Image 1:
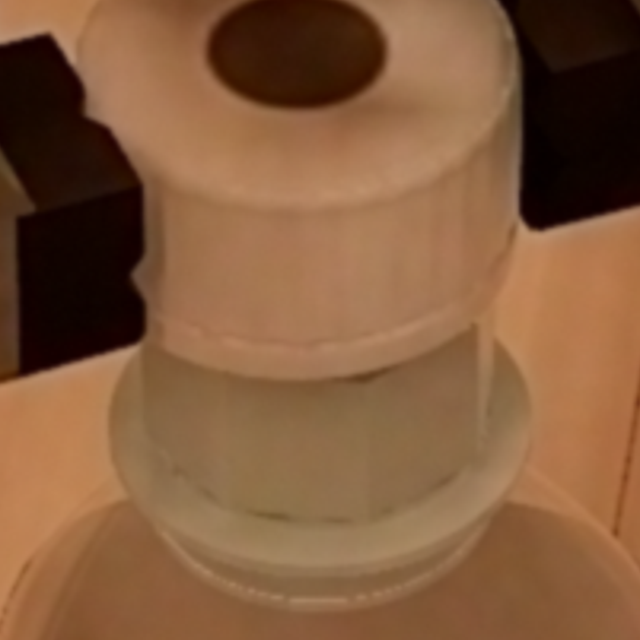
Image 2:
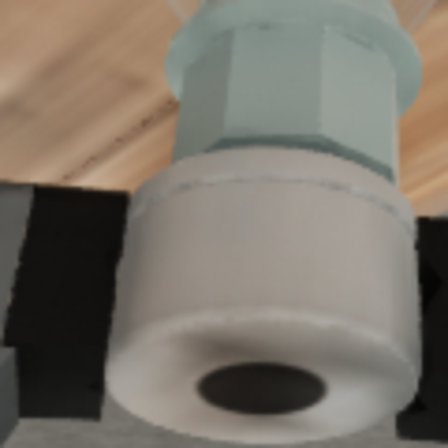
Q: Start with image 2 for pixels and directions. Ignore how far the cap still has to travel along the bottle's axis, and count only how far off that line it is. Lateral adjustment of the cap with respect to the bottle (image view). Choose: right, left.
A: Right
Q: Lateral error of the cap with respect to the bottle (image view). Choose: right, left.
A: Left
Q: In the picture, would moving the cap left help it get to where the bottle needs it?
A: No
